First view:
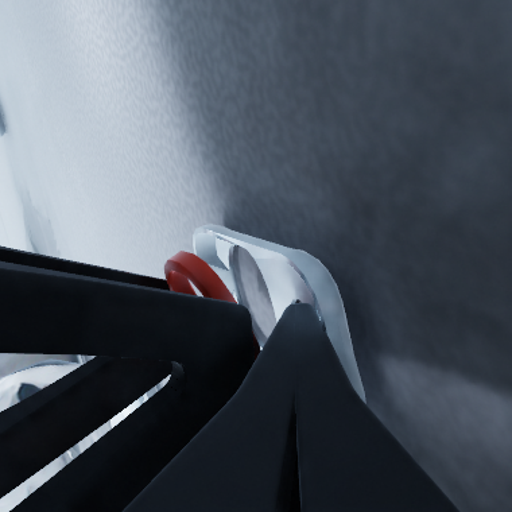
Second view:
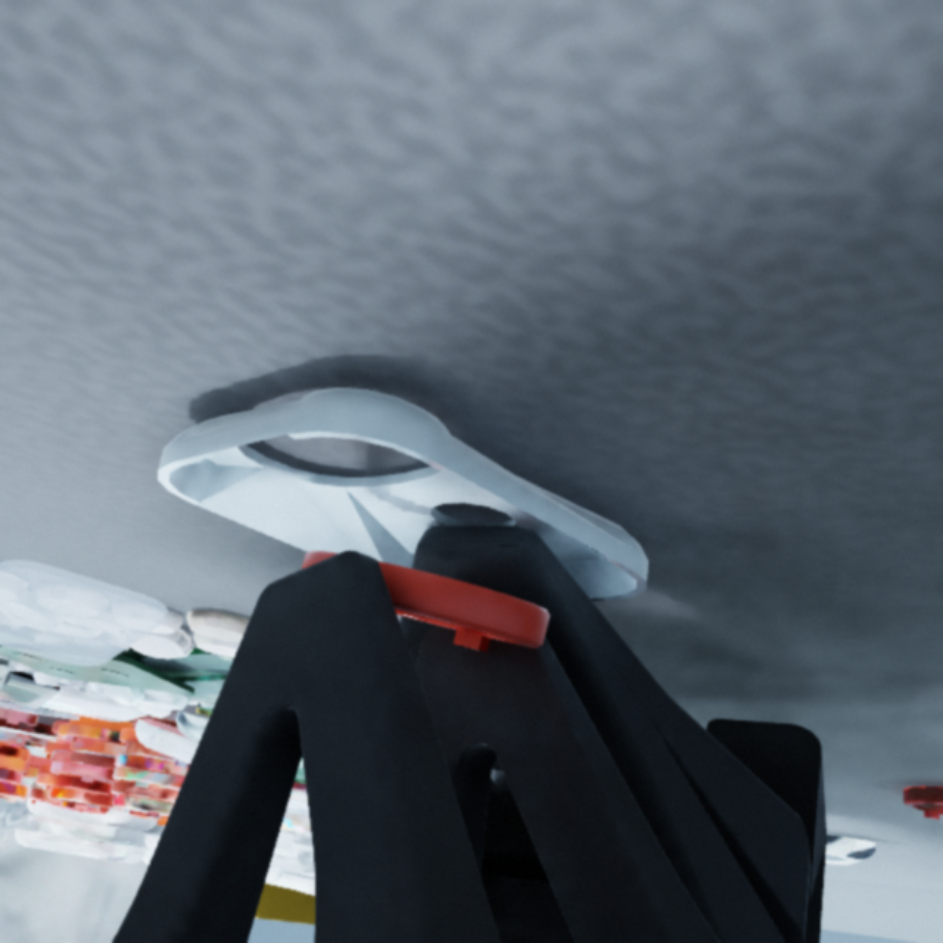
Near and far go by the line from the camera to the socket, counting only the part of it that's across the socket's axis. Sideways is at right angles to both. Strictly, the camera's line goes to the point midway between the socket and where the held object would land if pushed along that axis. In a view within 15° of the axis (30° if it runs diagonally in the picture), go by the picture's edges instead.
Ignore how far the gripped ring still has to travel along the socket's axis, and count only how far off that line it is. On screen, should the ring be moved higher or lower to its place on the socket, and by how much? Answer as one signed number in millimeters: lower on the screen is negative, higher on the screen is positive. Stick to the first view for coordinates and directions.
-5.5 mm
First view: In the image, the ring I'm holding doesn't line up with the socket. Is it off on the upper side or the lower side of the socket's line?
upper
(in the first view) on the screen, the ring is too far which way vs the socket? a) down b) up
b
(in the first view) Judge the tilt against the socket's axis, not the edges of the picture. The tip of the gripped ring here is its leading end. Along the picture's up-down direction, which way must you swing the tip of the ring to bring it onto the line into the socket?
Downward
